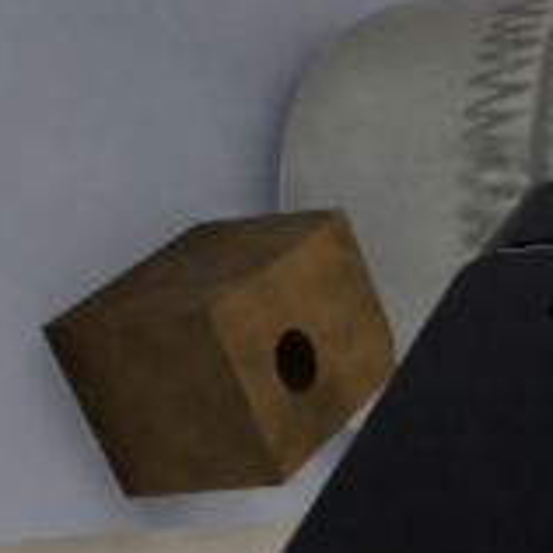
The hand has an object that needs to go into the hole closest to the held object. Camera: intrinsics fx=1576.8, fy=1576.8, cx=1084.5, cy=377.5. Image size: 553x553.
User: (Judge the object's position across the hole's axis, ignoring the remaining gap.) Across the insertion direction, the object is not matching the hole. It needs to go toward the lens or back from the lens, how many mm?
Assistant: Toward the lens, 2.7 mm.
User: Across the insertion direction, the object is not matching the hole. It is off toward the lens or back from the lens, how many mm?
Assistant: Back from the lens, 2.7 mm.
